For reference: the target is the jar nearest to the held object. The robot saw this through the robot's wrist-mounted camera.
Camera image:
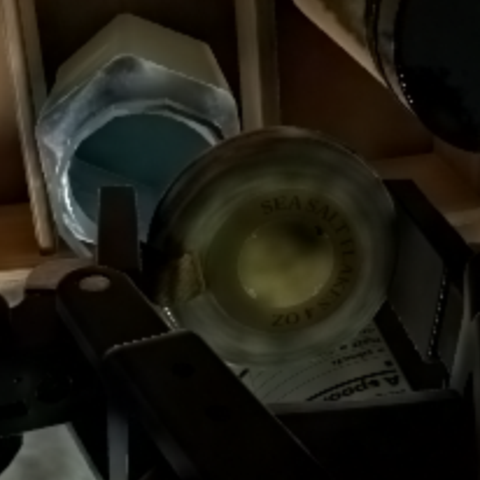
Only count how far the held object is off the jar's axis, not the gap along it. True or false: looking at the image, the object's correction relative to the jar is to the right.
False
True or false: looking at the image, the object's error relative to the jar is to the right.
True
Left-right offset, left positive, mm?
-21.8 mm
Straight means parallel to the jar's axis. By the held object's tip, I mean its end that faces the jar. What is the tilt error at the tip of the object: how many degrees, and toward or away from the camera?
3° away from the camera
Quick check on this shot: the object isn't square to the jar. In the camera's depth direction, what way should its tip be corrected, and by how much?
Toward the camera, 3°
